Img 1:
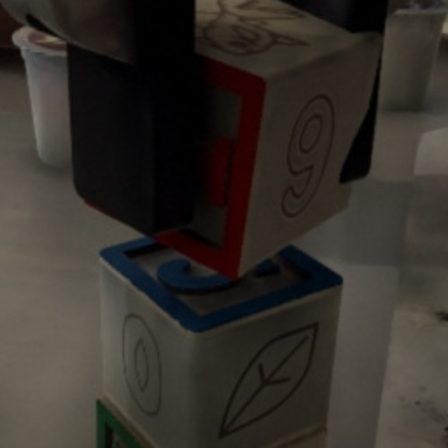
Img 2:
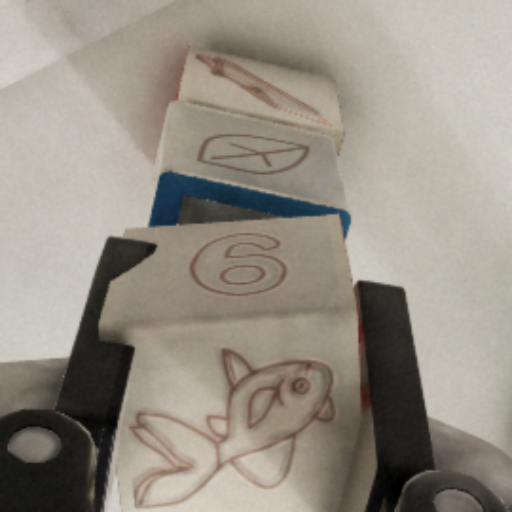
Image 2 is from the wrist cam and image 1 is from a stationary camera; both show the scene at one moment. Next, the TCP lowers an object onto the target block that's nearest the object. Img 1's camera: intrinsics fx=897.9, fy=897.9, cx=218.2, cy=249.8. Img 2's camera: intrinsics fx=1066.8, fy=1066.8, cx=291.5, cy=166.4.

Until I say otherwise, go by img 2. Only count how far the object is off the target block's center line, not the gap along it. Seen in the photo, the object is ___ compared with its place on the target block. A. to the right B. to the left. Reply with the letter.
A

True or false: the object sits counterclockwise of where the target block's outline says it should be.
True.

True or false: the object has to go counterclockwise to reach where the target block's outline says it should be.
False.

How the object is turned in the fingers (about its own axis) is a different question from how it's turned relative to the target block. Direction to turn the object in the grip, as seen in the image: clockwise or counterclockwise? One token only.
clockwise

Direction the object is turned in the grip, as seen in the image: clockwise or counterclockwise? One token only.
counterclockwise

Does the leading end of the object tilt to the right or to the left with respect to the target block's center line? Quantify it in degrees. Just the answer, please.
0 deg

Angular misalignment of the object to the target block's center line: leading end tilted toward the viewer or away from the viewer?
away

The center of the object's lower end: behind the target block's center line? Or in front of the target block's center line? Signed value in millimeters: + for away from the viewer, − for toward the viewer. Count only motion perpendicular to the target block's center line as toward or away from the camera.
0.3
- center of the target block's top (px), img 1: [219, 263]
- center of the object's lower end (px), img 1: [217, 207]
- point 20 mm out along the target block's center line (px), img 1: [225, 149]
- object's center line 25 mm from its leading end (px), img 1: [237, 55]
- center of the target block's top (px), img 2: [236, 275]
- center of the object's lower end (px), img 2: [240, 313]
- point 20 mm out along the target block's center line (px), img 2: [234, 350]
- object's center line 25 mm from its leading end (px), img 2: [238, 407]
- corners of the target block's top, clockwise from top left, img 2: [159, 170], [356, 213], [305, 370], [121, 334]
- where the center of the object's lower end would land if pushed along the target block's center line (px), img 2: [240, 277]
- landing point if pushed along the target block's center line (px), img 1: [215, 264]

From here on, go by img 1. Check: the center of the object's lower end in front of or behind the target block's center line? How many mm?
in front, 0.4 mm

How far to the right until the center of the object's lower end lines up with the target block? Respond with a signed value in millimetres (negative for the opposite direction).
0.7

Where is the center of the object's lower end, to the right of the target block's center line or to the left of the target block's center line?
left

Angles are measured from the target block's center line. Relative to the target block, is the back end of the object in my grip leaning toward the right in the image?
Yes

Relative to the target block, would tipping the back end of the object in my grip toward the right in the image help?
No
